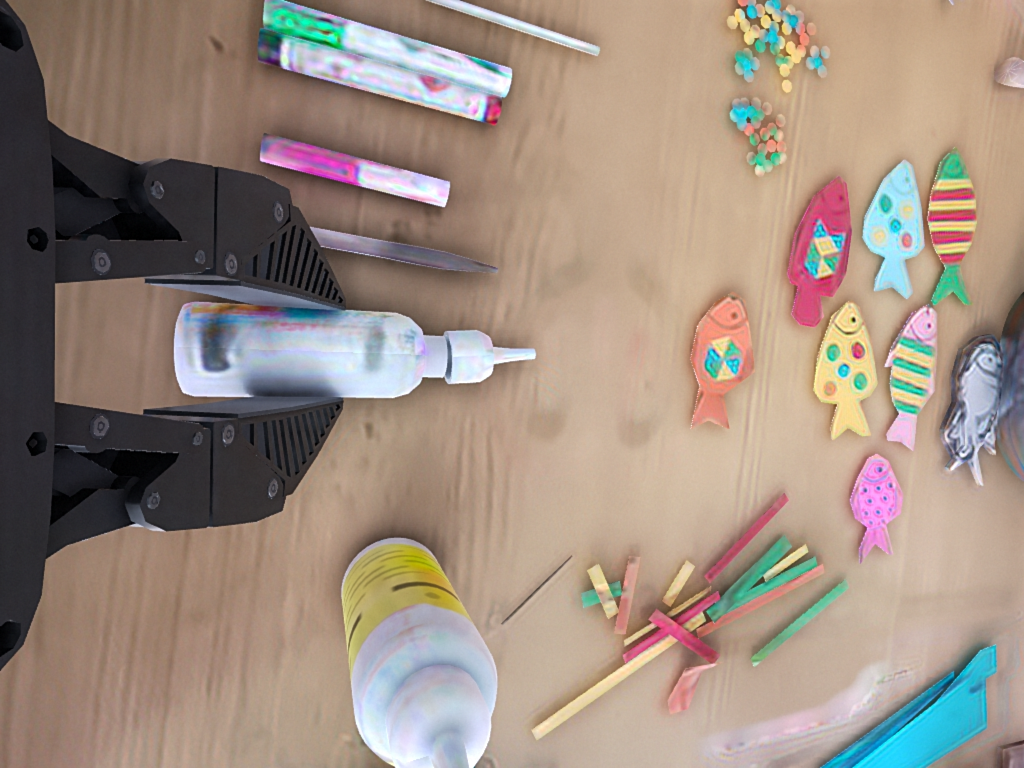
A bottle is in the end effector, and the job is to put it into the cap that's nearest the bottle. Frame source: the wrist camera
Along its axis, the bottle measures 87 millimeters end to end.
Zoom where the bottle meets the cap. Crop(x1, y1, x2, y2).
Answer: crop(300, 240, 500, 440)
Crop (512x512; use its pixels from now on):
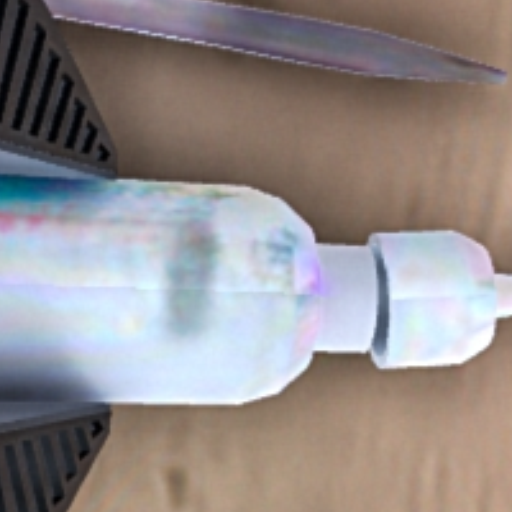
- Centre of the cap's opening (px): (376, 300)
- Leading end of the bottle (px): (365, 299)
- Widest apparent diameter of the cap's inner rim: 114 px
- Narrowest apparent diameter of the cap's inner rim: 24 px
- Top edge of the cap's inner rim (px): (373, 243)
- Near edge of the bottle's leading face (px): (377, 298)
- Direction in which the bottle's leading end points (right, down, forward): [0.94, 0.01, 0.34]
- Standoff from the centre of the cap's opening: 2 mm
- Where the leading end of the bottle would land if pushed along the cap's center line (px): (376, 298)
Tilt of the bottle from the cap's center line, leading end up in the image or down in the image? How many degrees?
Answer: Down, 4.1 degrees
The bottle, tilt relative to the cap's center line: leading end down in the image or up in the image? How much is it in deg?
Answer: Down, 4.1 degrees
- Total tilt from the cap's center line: 4.2 degrees
